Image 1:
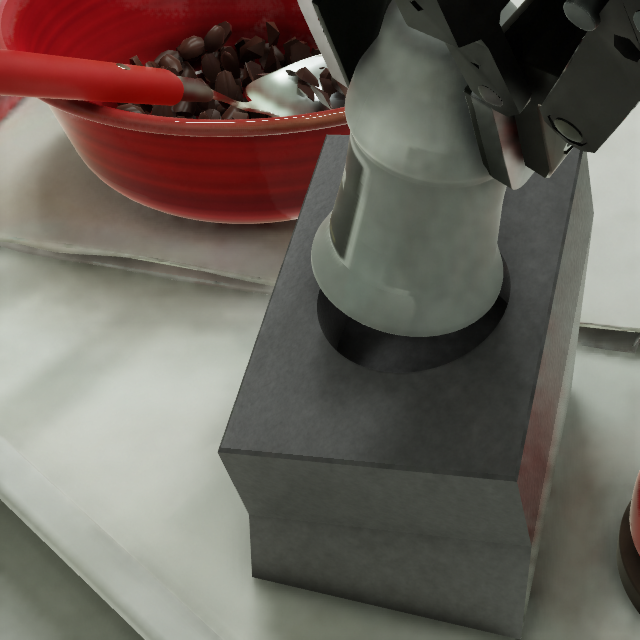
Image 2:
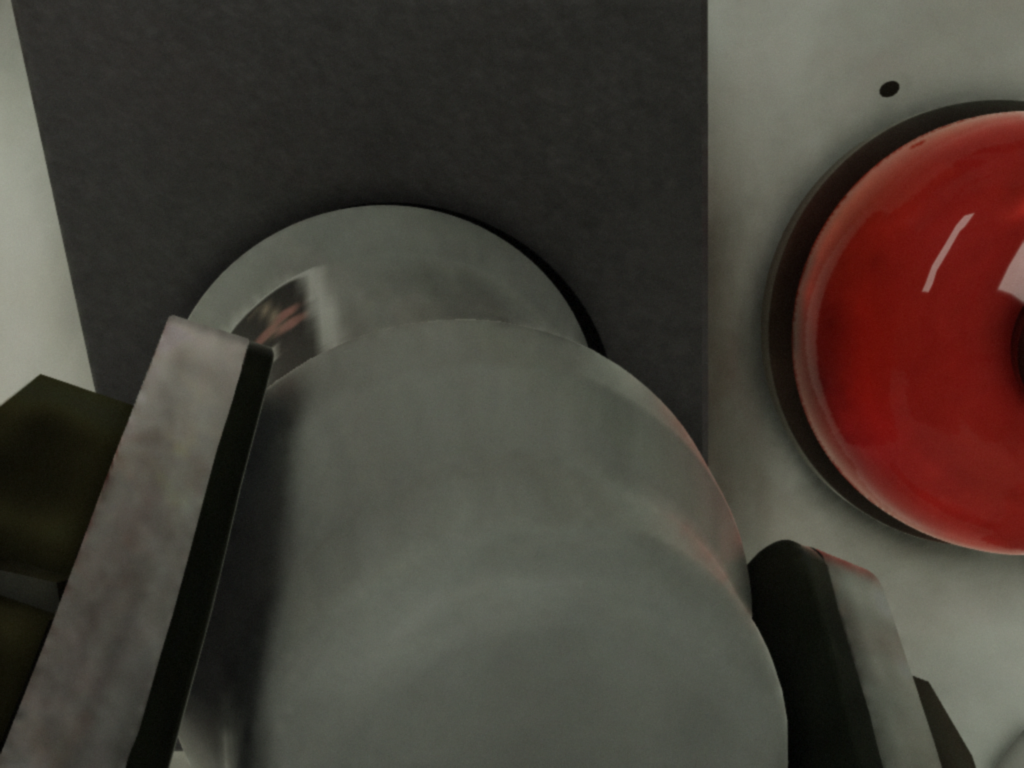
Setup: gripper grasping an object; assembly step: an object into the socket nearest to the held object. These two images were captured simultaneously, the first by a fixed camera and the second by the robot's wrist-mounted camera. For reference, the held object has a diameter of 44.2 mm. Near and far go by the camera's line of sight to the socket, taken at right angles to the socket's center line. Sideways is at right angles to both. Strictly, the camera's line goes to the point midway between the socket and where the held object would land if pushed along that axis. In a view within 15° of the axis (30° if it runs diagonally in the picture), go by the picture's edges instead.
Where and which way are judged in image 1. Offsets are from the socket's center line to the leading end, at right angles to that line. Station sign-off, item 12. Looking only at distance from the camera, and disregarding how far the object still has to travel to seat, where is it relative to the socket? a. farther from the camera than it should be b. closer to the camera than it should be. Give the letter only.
a

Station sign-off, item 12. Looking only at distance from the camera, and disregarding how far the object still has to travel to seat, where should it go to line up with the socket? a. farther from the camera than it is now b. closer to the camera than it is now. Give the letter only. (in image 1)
b

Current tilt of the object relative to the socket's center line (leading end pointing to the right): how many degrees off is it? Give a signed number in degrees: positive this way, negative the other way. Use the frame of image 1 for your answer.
-19

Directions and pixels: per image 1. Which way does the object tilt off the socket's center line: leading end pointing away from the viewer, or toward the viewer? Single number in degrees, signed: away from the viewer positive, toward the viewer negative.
0
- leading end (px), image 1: [406, 266]
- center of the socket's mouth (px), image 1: [412, 293]
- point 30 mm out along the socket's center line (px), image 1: [388, 206]
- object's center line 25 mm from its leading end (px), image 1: [423, 186]
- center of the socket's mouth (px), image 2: [403, 407]
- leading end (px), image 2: [384, 420]
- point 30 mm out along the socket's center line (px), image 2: [345, 551]
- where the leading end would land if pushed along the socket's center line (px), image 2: [396, 391]
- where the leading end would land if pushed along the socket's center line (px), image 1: [411, 286]
